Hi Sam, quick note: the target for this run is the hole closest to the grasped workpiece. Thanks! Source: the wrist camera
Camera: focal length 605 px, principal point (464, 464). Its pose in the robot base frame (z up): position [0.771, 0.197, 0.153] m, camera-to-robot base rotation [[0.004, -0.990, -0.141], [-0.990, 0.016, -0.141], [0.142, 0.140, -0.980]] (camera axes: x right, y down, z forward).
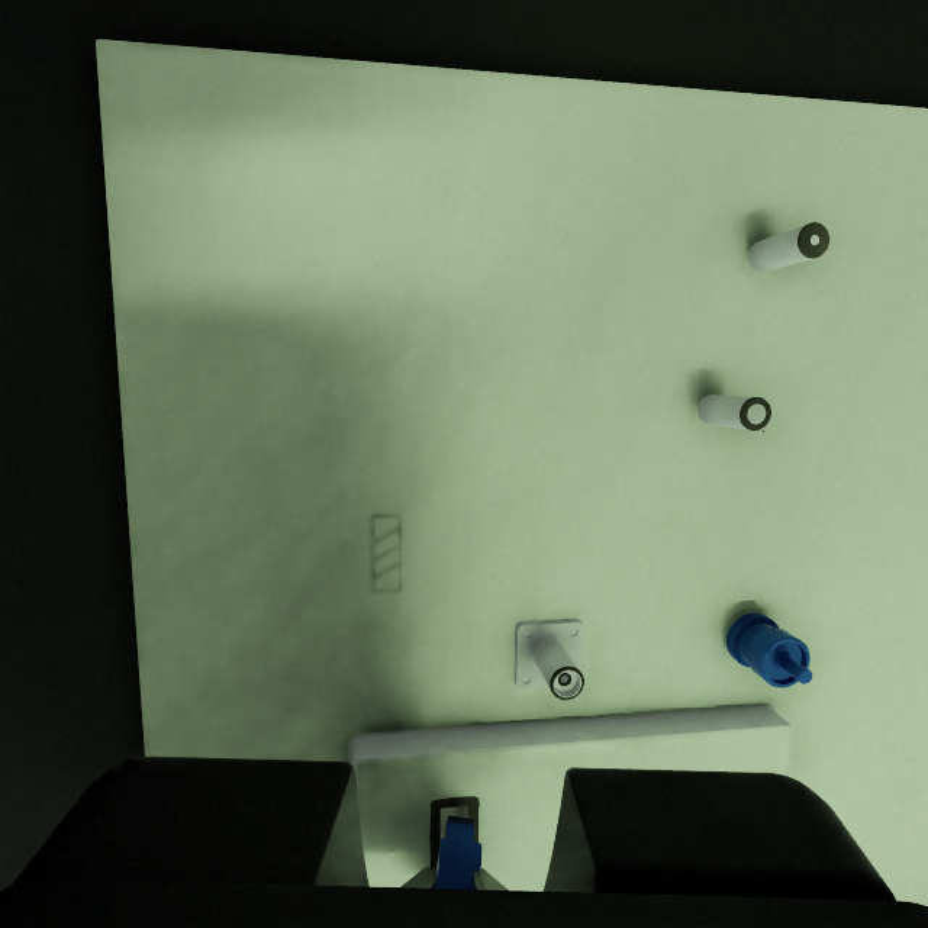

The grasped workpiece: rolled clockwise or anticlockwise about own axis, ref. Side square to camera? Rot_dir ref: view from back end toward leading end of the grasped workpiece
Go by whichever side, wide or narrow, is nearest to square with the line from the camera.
clockwise

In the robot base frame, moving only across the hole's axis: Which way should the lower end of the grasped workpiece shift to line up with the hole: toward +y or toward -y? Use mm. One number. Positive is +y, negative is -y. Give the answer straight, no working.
0

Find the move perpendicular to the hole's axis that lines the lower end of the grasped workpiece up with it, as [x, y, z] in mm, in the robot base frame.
[-0.1, -0.1, 0.0]

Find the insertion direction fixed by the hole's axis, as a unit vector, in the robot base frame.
[0.00, 0.00, -1.00]

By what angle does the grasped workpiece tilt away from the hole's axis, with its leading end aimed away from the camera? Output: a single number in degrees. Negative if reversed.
3

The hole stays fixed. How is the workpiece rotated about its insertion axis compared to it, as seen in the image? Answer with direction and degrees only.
clockwise 8 degrees

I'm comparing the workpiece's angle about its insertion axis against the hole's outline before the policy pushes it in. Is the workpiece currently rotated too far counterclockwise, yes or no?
No.

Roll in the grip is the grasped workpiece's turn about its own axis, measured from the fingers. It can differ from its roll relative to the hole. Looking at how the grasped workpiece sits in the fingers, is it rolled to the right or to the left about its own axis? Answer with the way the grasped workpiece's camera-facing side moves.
right
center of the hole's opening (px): (454, 841)
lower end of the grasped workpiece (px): (455, 851)
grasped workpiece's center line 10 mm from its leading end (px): (454, 883)
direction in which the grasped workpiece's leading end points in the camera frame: [0.01, -0.12, 0.99]
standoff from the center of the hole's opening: 3 mm
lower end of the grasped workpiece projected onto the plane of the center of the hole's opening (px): (454, 841)
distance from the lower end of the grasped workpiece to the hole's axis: 0 mm
